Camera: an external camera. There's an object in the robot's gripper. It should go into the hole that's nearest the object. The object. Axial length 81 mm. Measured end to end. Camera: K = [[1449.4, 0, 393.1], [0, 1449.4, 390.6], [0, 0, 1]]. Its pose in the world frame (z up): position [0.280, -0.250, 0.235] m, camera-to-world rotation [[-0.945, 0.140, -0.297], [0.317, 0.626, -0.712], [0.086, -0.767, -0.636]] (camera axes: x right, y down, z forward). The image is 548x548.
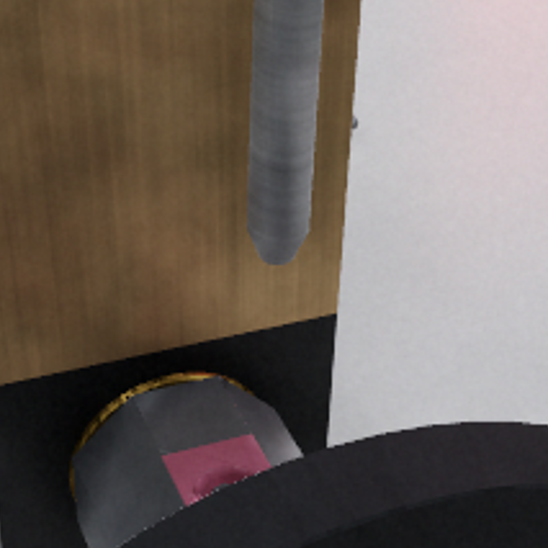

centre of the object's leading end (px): [276, 257]
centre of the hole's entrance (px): [232, 491]
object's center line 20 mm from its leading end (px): [285, 72]
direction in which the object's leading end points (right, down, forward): [-0.09, 0.76, 0.64]
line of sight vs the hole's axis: 46°
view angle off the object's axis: 55°
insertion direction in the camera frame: [-0.09, 0.77, 0.64]
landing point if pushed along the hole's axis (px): [266, 487]
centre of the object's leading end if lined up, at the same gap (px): [237, 259]
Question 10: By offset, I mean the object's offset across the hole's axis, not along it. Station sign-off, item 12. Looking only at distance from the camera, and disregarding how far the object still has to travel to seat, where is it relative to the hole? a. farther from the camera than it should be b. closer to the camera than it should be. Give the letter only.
a
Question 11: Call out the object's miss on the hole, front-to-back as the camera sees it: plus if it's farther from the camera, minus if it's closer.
+0.7 mm
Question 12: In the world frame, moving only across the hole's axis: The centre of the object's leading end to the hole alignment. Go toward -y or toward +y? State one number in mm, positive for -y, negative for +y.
+0.3
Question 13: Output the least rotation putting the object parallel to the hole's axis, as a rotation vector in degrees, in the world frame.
[1, 0, 0]
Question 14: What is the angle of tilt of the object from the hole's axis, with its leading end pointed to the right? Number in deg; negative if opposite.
0
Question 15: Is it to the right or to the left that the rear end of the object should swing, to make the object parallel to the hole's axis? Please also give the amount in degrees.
0°
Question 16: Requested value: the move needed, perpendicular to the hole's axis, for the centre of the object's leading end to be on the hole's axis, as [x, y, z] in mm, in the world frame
[3.8, -0.3, 0.0]
